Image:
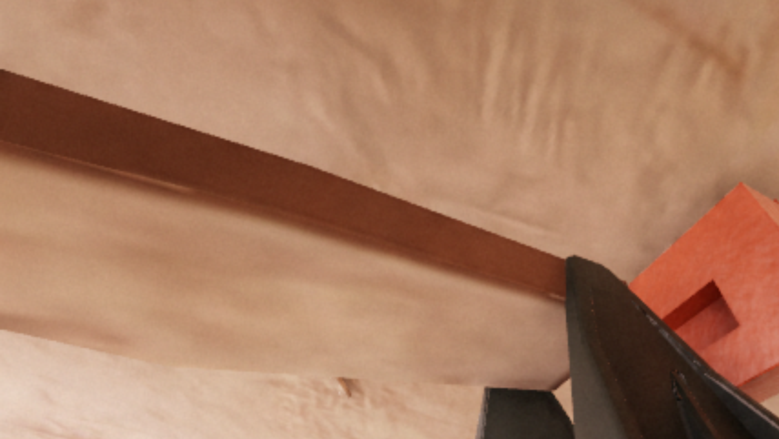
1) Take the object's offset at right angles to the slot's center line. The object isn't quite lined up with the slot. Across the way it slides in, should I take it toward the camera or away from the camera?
toward
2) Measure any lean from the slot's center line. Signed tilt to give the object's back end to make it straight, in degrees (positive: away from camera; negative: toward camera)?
-3°
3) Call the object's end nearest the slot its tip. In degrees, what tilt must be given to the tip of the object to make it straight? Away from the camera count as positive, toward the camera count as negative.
+3°
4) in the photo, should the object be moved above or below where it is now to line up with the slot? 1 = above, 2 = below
1
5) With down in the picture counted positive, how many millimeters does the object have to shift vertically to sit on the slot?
-3.7 mm
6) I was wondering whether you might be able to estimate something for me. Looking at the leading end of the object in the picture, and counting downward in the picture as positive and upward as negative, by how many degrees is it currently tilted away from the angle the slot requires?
+3°
